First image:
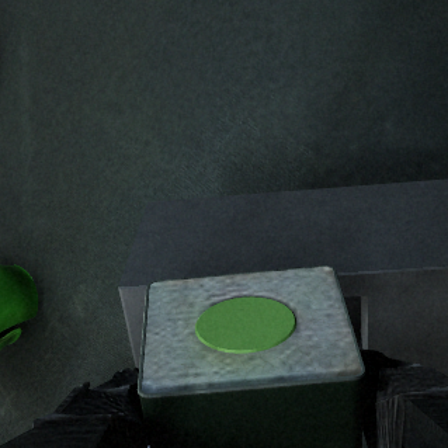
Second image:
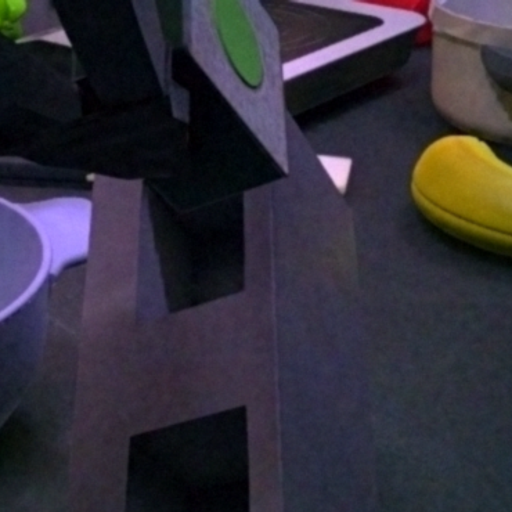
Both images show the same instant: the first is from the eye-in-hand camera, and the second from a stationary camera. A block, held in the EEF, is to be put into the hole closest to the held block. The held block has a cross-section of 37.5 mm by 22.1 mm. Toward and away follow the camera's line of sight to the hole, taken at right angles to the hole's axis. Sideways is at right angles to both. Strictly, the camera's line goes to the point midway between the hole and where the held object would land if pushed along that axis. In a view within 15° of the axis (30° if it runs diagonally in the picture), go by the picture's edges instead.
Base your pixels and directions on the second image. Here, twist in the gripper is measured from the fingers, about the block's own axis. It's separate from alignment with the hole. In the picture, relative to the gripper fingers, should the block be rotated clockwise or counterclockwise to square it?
It should be rotated clockwise.

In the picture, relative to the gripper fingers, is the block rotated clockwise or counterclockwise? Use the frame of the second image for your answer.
It's rotated counterclockwise.

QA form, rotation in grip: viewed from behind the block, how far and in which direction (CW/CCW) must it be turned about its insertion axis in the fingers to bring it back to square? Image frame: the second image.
3° CW

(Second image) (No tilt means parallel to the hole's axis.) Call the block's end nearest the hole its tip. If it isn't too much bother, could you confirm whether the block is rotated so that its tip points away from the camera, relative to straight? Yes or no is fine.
Yes

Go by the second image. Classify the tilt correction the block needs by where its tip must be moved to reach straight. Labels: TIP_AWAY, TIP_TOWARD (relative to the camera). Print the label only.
TIP_TOWARD

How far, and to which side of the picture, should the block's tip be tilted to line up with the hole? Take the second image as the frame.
3° to the left

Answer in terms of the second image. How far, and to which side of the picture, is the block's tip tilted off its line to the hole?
3° to the right

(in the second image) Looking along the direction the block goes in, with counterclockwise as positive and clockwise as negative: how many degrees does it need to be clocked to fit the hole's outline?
2°

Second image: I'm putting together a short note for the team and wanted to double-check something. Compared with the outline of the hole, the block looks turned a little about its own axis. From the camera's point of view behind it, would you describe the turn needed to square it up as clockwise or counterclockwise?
Counterclockwise

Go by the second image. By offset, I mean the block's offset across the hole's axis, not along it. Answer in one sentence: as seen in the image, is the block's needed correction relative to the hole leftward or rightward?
Its needed correction is leftward.
